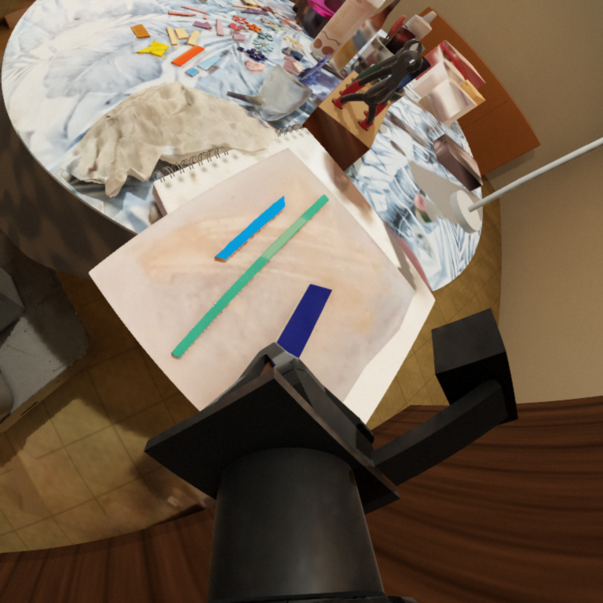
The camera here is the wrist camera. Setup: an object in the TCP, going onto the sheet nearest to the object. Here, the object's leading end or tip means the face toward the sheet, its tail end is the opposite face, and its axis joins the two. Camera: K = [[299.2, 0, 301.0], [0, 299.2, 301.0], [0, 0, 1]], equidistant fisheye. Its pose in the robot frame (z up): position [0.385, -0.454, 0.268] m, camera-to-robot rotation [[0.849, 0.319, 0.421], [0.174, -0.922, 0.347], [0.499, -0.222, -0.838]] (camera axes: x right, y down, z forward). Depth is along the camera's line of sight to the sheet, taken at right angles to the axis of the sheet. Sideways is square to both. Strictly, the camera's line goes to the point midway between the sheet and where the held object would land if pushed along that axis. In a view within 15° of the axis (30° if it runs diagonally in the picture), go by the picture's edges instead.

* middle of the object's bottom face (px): (301, 320)
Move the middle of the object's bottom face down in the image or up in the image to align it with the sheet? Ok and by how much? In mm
27.1 mm up
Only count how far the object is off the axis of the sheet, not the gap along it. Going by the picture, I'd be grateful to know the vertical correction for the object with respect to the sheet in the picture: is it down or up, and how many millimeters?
Up, 27.1 mm
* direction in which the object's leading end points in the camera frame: [-0.73, 0.30, 0.61]
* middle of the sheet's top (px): (293, 288)
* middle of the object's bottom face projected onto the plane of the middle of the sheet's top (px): (282, 326)
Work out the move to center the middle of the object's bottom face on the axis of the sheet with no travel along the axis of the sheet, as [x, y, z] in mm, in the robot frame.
[2.7, 37.4, 0.0]
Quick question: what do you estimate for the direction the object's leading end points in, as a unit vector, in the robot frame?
[-0.26, -0.19, -0.95]
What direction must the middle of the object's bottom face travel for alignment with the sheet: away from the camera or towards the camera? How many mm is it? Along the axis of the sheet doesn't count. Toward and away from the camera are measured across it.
25.9 mm away
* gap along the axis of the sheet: 32.6 mm
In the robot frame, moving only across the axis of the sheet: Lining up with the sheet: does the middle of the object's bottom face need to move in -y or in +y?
+y
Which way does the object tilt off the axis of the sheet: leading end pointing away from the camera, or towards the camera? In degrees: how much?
19 deg towards
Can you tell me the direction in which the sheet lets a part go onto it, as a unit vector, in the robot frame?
[0.00, 0.00, -1.00]
